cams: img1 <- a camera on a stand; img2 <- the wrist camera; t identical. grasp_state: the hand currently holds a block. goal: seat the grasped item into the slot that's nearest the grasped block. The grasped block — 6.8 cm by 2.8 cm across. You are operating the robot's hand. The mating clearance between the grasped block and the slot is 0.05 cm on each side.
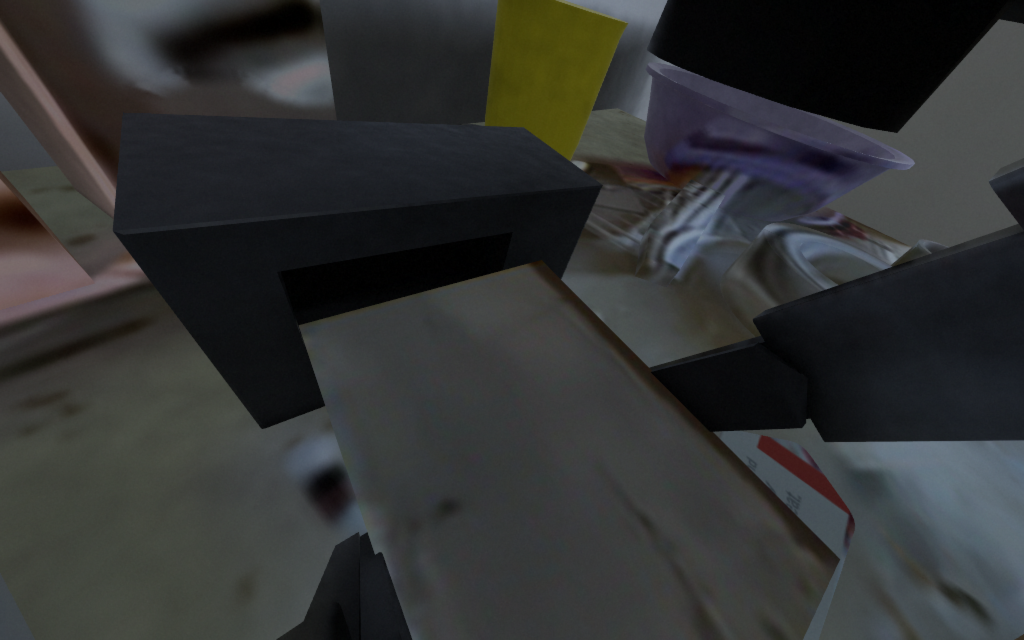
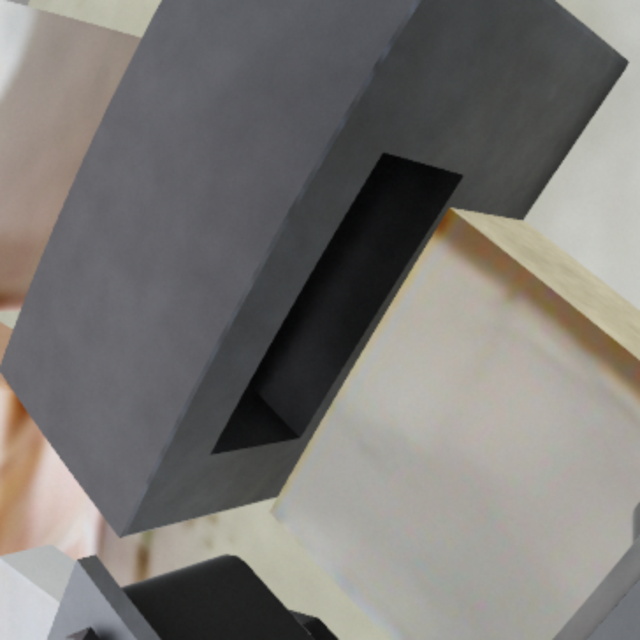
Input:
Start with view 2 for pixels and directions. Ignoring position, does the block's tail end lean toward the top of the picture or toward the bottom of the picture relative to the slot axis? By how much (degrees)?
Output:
0 degrees

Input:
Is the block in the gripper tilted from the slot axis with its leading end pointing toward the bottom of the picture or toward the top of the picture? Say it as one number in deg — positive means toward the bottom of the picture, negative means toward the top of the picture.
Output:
0

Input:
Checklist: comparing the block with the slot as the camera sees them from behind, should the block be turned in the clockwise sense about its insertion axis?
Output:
Yes

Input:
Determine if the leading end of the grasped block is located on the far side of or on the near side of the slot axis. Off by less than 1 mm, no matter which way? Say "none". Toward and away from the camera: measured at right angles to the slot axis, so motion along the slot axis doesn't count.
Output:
none

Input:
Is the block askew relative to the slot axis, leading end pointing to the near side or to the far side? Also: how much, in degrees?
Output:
far side, 1 degree
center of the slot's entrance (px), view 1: (416, 285)
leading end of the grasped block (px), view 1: (441, 321)
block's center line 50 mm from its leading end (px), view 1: (540, 474)
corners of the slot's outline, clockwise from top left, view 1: (277, 271), (512, 232), (496, 292), (304, 346)
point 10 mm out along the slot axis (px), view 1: (429, 305)
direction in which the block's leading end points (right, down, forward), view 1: [-0.55, -0.68, 0.48]
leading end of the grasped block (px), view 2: (395, 367)
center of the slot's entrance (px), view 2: (334, 314)
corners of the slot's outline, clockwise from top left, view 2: (383, 152), (464, 175), (300, 438), (209, 455)
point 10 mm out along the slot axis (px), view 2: (368, 345)
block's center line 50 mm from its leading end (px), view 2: (594, 549)
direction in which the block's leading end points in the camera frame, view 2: [-0.71, -0.62, 0.33]
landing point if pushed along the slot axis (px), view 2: (335, 311)
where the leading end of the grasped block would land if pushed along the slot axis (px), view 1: (418, 283)
